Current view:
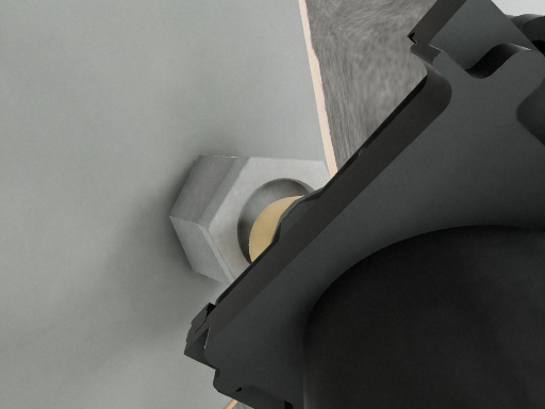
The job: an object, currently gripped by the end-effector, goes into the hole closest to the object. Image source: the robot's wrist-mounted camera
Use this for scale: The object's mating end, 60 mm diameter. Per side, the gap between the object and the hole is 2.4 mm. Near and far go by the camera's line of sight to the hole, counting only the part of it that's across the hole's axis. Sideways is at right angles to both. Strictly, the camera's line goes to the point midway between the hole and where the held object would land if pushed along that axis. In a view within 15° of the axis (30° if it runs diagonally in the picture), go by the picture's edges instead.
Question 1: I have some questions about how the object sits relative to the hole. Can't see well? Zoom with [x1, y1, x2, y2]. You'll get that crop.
[160, 140, 400, 380]
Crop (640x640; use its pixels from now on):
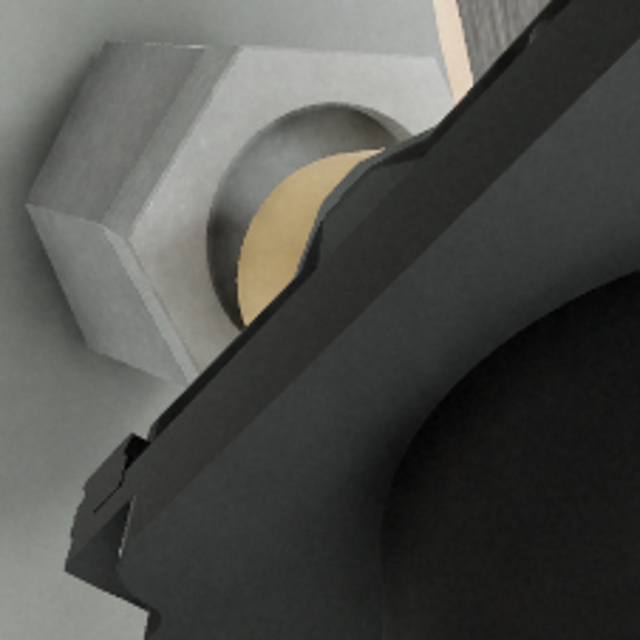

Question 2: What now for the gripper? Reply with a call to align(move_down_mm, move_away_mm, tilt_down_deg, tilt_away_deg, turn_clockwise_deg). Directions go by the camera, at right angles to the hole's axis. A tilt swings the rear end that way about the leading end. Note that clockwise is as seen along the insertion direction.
align(-6.8, -4.3, -1, 0, 0)

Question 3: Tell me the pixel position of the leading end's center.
[348, 271]

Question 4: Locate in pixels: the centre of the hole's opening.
[333, 235]

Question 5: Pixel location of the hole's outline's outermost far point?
[439, 277]

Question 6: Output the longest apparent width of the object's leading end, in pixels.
239

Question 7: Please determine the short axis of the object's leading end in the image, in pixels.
211

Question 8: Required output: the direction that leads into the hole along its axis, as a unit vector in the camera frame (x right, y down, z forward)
[-0.39, -0.09, 0.92]

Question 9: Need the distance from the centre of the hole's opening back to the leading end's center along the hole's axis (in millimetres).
6

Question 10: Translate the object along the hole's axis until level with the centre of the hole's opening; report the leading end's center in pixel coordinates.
[338, 267]
